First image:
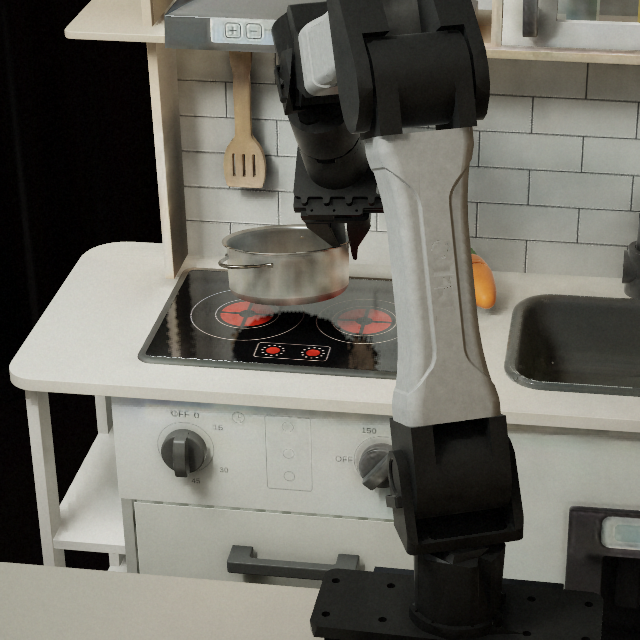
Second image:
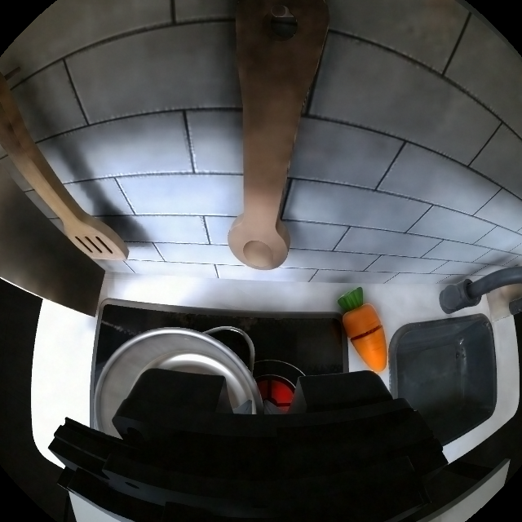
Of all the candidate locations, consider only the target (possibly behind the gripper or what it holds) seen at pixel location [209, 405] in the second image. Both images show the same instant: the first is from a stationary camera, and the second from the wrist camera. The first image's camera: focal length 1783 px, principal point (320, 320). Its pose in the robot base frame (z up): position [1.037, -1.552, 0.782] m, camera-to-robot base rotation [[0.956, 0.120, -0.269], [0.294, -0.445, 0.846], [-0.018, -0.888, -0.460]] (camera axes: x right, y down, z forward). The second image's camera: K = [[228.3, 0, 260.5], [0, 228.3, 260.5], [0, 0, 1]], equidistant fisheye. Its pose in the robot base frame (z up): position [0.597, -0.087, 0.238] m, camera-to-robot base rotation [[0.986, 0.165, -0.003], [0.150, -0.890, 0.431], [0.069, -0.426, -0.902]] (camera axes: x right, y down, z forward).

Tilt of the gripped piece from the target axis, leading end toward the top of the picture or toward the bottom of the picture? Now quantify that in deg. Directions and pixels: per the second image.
Down, 12 degrees
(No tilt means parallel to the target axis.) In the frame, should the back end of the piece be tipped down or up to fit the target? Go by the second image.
down
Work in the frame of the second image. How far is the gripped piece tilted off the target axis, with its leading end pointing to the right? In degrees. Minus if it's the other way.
3
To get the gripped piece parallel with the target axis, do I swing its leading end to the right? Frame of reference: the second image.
No
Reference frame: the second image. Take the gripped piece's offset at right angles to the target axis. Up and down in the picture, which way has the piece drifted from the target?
Down
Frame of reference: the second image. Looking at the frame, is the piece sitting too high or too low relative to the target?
Too low
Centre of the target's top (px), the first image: (304, 318)
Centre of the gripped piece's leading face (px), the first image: (289, 293)
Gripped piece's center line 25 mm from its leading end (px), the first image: (288, 267)
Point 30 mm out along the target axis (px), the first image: (303, 290)
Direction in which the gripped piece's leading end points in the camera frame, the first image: [0.03, 0.96, 0.27]
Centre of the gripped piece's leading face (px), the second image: (189, 412)
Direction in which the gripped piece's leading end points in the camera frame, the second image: [-0.02, 0.60, 0.80]
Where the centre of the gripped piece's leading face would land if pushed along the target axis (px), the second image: (196, 406)
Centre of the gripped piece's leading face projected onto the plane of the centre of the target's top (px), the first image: (290, 319)
